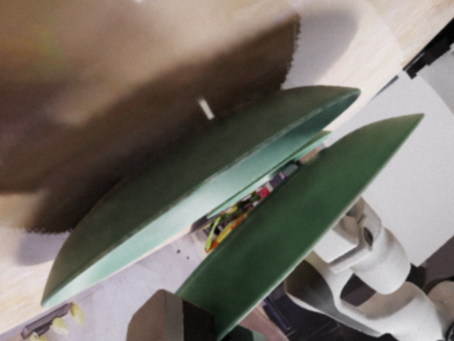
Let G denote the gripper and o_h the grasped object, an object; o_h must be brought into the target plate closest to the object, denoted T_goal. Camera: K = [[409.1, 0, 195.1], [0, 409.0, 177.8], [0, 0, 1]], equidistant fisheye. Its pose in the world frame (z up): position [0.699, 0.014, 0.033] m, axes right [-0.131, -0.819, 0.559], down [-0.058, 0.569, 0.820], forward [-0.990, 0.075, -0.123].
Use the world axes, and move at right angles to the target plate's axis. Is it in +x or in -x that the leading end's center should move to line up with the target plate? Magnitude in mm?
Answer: Unclear from this view: somewhere between 16.0 mm -x and 3.0 mm +x. A closer look or another angle would help.
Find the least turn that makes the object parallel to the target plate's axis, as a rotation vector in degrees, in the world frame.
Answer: [-12, -10, 0]
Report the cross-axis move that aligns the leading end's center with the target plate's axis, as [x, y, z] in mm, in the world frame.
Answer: [-10.7, 9.4, 0.0]
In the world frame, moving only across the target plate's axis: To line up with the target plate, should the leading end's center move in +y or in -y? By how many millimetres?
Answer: 9.4 mm +y
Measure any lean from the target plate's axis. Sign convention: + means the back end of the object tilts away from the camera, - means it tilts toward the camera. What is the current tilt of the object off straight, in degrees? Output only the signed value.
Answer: -11
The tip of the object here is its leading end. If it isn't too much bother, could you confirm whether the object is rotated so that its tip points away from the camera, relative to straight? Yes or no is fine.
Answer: Yes
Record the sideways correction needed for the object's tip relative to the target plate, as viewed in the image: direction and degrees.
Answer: Right, 11°
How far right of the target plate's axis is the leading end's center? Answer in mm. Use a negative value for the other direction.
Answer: 8.7
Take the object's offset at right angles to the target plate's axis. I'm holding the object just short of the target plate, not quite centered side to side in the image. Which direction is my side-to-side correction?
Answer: Leftward.
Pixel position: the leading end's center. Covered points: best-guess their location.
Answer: [250, 237]
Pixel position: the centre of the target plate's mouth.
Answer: [206, 205]
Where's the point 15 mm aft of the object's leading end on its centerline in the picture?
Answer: [274, 261]
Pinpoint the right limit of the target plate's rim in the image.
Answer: [347, 107]
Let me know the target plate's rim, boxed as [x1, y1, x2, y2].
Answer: [47, 94, 356, 305]
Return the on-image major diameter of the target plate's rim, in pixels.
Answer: 374
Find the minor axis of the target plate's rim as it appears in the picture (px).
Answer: 24
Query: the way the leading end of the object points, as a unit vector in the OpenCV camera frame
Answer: [-0.68, -0.67, 0.31]
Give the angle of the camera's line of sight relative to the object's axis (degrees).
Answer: 84
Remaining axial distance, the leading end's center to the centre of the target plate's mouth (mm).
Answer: 23.7 mm
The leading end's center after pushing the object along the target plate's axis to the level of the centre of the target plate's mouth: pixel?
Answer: [220, 193]
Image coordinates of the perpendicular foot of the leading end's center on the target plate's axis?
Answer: [234, 246]
